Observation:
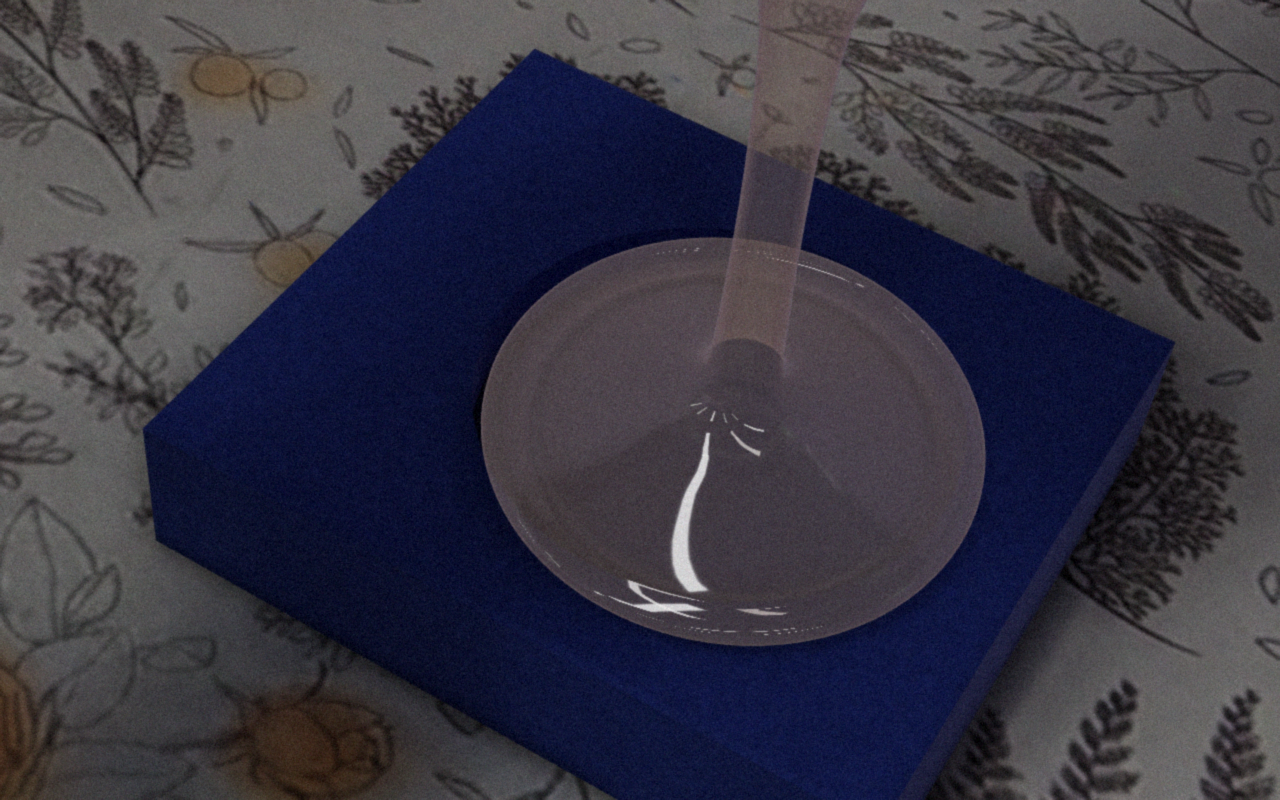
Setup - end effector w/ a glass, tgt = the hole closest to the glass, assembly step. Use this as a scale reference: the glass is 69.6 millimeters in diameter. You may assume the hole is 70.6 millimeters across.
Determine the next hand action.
Swing the glass's tail end 4 deg away from the viewer, pivoting on its leading end. Shift the glass 2.6 mm to the left and 9.0 mm away from the viewer. Then guide it straight in.
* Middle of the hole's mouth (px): (720, 401)
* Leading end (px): (733, 435)
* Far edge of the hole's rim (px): (751, 232)
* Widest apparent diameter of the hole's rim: 497 px
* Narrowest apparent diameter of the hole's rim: 368 px
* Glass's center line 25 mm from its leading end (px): (753, 318)
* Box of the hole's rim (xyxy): [471, 228, 965, 601]
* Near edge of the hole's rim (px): (685, 597)
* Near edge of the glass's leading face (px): (696, 645)
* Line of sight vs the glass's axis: 38 deg
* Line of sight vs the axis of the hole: 42 deg
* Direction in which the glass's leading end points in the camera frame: [-0.07, 0.62, 0.78]
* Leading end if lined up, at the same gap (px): (723, 385)
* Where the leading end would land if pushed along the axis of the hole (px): (730, 451)
